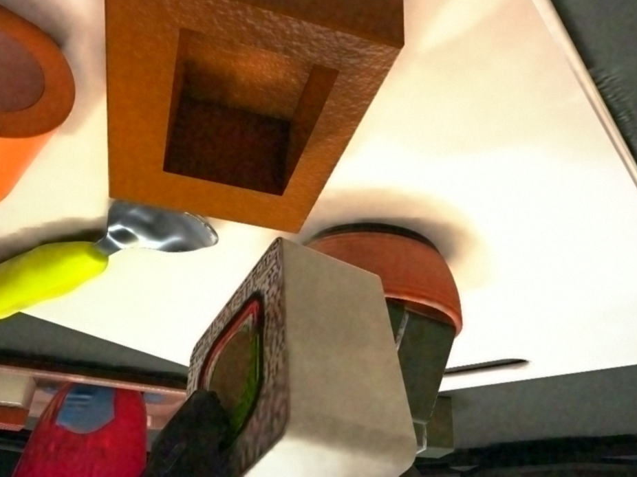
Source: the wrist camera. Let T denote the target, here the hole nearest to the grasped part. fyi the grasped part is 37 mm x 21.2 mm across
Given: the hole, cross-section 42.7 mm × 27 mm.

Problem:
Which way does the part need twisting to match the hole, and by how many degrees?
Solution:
Counterclockwise, 16°
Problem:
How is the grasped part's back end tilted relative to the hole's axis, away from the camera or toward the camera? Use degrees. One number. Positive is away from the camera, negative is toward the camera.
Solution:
-20
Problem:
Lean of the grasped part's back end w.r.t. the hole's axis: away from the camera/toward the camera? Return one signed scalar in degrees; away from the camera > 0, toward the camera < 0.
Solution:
-20
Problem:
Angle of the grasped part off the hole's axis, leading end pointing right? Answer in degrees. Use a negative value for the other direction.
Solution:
-5
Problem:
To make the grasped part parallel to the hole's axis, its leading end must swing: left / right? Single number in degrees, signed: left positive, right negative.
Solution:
-5
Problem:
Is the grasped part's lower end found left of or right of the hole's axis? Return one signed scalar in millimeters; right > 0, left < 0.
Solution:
12
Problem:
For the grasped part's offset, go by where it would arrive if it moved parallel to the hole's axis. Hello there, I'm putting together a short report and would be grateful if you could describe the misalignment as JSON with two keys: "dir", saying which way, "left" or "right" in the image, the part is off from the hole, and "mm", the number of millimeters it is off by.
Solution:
{"dir": "right", "mm": 12}
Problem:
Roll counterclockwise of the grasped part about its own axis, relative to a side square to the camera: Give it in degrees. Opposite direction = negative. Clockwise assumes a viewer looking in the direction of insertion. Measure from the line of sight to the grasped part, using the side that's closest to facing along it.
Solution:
-31
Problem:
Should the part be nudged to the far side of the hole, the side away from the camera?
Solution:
No
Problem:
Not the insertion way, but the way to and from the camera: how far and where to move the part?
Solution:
17 mm closer to the camera
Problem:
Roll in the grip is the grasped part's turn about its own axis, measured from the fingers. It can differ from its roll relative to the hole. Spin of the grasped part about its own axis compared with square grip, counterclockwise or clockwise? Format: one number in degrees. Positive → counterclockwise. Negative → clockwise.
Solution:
-1
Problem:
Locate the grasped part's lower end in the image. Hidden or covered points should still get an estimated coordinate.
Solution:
(281, 310)
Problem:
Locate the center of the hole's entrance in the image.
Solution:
(240, 127)
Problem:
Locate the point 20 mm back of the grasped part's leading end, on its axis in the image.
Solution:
(284, 401)
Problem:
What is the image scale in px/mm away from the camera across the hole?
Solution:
3.2
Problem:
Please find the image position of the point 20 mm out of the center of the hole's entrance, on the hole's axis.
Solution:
(225, 214)
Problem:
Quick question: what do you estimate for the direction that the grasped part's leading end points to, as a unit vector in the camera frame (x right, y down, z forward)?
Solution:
[-0.12, -0.64, 0.76]
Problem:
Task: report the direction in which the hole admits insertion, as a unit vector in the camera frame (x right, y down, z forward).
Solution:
[0.03, -0.85, 0.52]
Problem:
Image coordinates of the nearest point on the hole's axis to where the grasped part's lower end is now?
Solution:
(216, 267)
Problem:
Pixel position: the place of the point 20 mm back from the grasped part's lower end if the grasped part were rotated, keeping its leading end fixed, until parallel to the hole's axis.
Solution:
(270, 416)
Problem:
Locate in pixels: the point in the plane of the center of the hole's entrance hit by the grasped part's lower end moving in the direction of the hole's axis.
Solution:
(294, 182)
